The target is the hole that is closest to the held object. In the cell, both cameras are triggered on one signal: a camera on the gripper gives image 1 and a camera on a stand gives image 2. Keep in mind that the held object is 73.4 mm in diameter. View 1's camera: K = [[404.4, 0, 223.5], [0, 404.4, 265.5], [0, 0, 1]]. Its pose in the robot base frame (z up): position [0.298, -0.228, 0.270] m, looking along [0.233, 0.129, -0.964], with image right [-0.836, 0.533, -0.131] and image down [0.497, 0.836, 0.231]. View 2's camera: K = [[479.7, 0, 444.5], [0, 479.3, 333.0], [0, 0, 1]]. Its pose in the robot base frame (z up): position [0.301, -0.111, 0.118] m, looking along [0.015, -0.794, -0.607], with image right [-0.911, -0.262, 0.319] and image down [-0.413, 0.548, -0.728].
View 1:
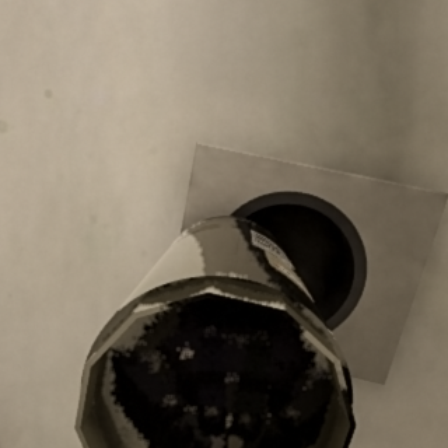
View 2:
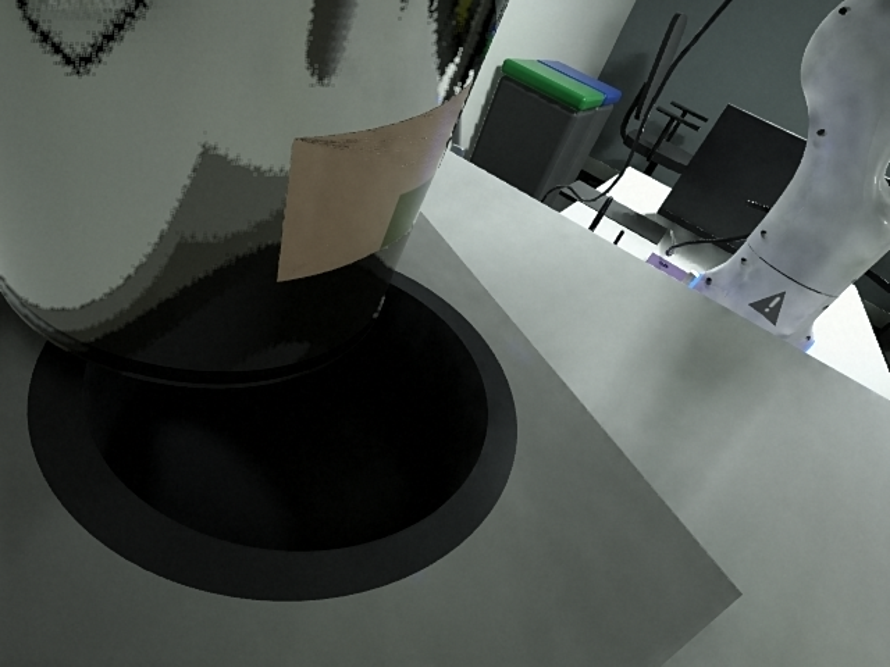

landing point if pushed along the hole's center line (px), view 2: (219, 273)
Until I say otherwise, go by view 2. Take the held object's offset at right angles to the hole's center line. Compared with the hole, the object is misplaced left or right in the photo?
Left
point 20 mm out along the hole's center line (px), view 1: (286, 280)
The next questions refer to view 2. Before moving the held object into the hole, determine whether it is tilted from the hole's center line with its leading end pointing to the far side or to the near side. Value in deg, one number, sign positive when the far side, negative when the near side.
5
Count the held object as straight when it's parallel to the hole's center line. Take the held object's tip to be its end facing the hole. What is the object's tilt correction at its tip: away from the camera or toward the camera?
The tip needs 5° toward the camera.
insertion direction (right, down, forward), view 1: [0.13, -0.23, 0.96]
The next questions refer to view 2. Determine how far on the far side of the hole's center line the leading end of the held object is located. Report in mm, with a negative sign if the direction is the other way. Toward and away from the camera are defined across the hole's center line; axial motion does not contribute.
25.8
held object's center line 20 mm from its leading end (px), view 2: (227, 168)
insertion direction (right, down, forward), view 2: [-0.32, 0.73, 0.61]
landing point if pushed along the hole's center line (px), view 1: (227, 278)
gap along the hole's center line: 6.6 mm
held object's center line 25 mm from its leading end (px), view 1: (225, 294)
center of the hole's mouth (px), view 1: (285, 271)
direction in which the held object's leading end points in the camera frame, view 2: [-0.38, 0.66, 0.65]
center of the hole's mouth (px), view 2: (314, 365)
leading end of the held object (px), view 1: (226, 281)
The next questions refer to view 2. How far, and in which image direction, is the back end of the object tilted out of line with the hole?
3° to the right
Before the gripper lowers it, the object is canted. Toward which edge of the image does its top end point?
Right
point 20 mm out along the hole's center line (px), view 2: (331, 287)
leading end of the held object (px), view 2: (220, 249)
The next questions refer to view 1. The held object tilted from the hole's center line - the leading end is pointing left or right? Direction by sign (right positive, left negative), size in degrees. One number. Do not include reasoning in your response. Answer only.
-6
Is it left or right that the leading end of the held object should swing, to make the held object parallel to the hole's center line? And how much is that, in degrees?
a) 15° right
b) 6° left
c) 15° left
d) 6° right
d
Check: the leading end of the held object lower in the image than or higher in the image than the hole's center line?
lower
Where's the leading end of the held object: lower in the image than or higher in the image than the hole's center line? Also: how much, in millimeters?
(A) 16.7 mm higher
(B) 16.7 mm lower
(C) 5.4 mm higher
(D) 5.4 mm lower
D
